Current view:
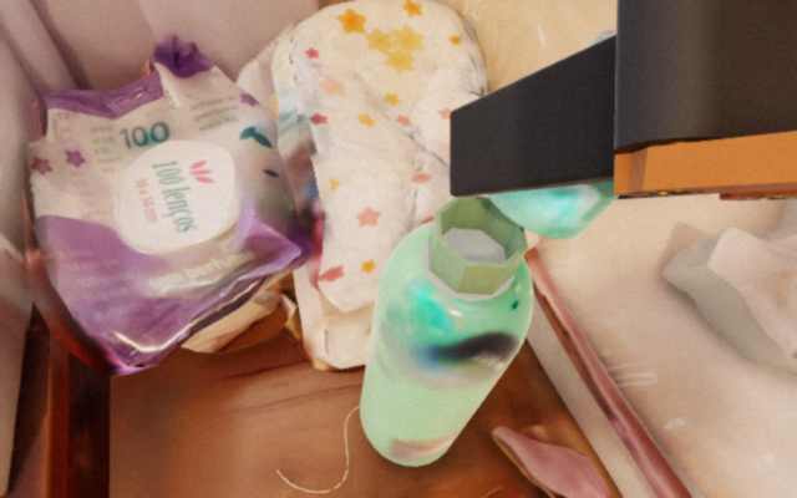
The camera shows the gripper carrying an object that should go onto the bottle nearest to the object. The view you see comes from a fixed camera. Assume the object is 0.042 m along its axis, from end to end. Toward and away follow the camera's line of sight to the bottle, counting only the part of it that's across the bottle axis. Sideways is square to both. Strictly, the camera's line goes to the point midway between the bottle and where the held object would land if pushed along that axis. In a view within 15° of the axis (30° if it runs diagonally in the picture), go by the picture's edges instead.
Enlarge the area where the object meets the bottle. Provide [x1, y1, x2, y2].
[440, 80, 680, 320]
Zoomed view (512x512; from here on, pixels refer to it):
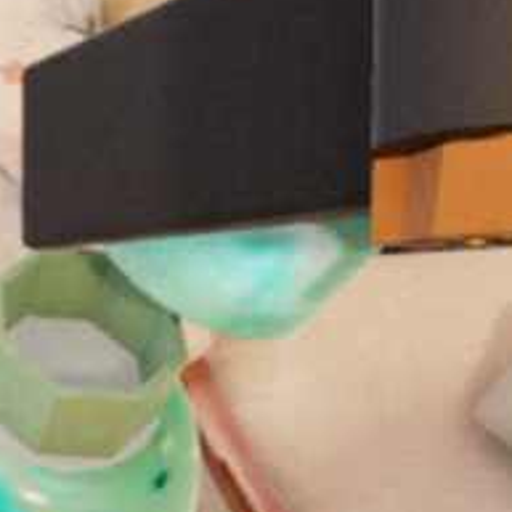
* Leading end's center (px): (198, 239)
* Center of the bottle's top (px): (88, 318)
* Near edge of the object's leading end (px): (173, 316)
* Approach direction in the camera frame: [-0.11, 0.60, 0.79]
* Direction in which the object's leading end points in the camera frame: [-0.35, 0.61, 0.71]
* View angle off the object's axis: 59°
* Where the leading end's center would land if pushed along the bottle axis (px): (163, 312)

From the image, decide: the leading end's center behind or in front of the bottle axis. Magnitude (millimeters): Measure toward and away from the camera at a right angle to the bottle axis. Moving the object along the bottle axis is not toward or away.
6.4 mm behind

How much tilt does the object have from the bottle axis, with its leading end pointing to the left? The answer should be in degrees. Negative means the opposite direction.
11

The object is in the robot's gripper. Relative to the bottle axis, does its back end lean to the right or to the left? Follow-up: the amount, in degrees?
11° right

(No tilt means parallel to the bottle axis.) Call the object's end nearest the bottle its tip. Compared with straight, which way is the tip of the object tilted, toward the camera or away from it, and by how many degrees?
Toward the camera, 9°
